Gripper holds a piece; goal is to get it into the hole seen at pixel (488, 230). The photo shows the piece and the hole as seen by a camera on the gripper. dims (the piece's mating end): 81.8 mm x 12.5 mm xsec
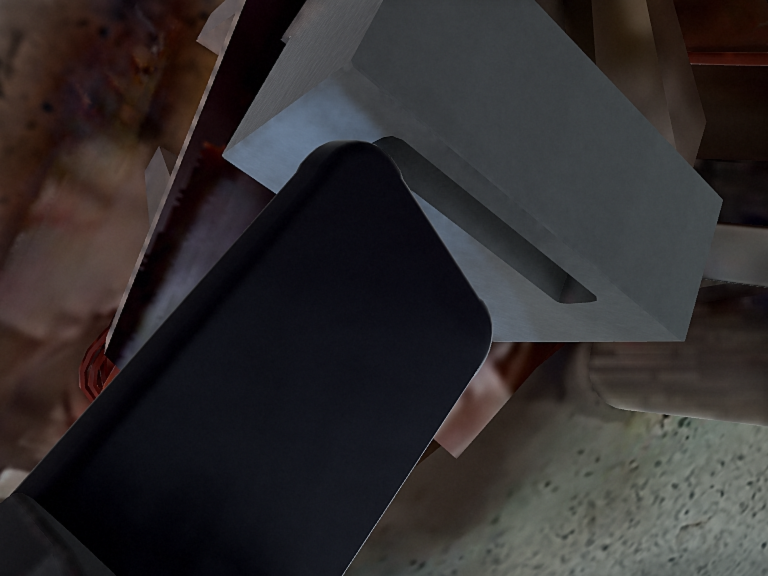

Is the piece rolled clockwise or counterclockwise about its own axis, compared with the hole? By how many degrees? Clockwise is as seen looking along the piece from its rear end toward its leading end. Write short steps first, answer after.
Across its leading end, its midline runs from [369, 139] to [482, 314]
Matched to the hole, that would run from [347, 143] to [506, 318]
So it's rolled about 16° clockwise
Answer: clockwise, 16°

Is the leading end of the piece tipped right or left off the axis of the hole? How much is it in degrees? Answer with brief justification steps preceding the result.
Leading end at [432, 237]
50 mm back along its center line: [319, 386]
If it were straight, that would be at [357, 409]
The difference has a component of 43.4 px left
At about 4.11 px/mm, that's 43.4 / 4.11 = 10.6 mm
Its rear end leans asin(10.6 / 50) = 12° that way, so its leading end points right
Answer: right, 12°

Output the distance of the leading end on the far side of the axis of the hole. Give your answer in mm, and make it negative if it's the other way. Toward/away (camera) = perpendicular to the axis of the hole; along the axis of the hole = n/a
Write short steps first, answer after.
Leading end at [432, 237], hole at [488, 230]
Gap along the axis ≈ 14.3 mm
Pushed straight in, it lands at [451, 193]
Its miss has a component of 20.3 px toward the camera
Scale that way ≈ 1.66 px/mm
Offset = 20.3 / 1.66 = 12.2 mm
Answer: -12.2

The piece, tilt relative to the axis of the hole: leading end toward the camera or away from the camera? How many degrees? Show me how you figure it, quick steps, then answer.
If it were straight, the piece would be seen about 66° from end-on
It's seen about 64° from end-on
Its rear end leans 66 - 64 = 2° toward the camera, so its leading end points away from the camera
Answer: away, 2°

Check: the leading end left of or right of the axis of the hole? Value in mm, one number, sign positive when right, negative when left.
-13.4

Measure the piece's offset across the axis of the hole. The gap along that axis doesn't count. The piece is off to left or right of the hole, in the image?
Left
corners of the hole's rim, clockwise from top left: [358, 149], [393, 132], [602, 301], [559, 304]
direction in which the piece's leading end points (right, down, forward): [0.57, -0.75, 0.33]
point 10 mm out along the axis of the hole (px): [476, 259]
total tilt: 12°
